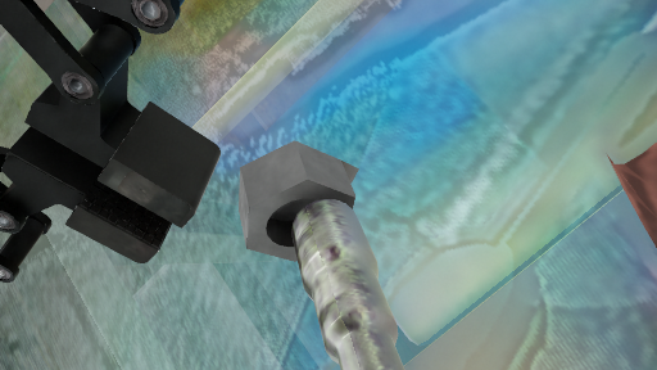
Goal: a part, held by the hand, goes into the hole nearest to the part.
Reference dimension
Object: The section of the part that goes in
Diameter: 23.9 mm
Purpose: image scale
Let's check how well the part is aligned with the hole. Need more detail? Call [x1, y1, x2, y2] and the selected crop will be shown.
[170, 70, 470, 370]
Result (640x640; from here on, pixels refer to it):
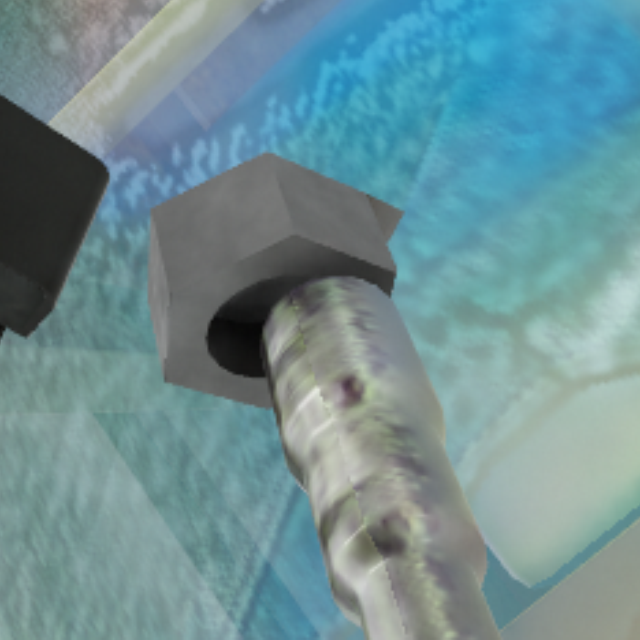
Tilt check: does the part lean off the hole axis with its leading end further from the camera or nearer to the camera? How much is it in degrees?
Further, 18°
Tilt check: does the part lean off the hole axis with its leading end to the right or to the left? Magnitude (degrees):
Right, 1°
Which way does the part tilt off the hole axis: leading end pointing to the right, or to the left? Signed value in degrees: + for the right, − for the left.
1
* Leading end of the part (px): (331, 338)
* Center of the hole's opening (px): (280, 328)
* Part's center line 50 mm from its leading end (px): (397, 538)
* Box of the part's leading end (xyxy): [260, 274, 402, 398]
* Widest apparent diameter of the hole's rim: 150 px
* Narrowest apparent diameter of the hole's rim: 97 px
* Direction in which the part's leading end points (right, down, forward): [-0.17, -0.45, 0.88]
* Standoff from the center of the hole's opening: 5.5 mm
